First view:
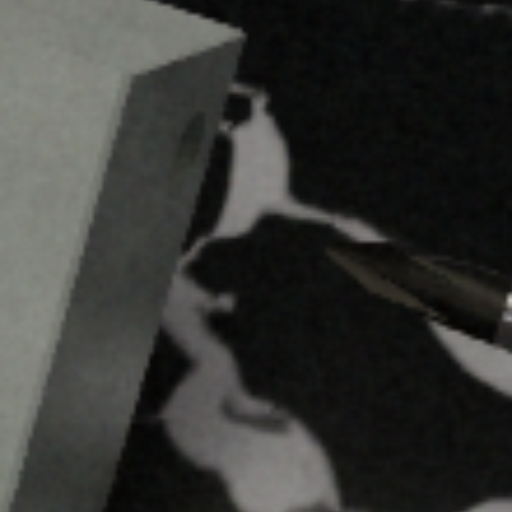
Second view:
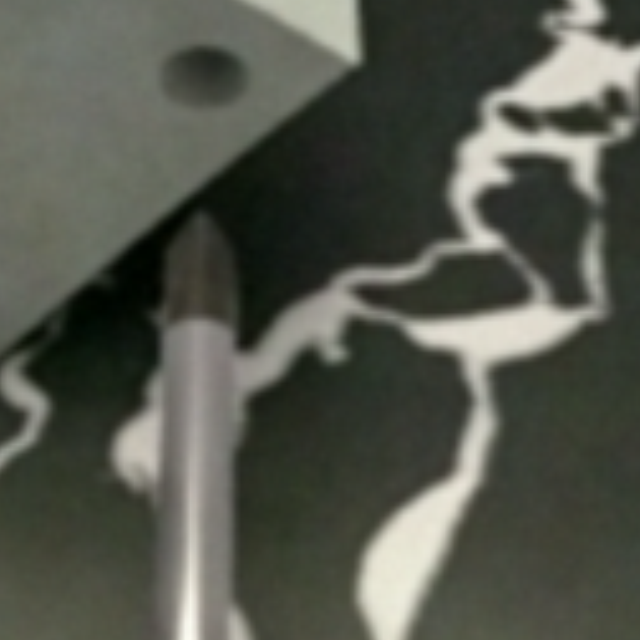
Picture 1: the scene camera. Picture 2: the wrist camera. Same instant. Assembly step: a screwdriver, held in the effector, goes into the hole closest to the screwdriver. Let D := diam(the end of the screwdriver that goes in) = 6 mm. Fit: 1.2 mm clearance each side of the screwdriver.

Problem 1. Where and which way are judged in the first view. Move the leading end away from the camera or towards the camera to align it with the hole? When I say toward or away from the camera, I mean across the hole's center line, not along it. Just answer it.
Towards
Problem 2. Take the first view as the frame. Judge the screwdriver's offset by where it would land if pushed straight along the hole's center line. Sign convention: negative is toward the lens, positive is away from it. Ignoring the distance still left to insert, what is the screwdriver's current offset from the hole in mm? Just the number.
4.2
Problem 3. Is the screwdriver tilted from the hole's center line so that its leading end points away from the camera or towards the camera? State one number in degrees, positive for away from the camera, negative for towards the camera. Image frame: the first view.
+1
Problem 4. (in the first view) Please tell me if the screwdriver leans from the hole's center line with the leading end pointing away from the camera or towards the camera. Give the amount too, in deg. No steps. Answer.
1° away
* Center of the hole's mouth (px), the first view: (186, 155)
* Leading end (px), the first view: (329, 246)
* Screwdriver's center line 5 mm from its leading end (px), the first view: (383, 267)
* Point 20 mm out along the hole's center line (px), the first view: (404, 234)
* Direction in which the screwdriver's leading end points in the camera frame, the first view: [-0.91, -0.34, 0.25]
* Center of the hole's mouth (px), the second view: (203, 78)
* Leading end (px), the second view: (201, 215)
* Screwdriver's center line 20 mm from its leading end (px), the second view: (197, 374)
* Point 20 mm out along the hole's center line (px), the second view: (202, 223)
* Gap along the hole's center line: 13.9 mm
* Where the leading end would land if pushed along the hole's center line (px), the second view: (202, 117)
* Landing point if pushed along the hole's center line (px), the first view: (183, 193)
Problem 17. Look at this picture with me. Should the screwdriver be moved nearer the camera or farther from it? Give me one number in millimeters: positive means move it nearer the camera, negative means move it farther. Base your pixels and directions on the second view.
+5.3 mm
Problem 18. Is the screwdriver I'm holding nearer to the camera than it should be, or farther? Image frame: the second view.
It's farther than it should be.
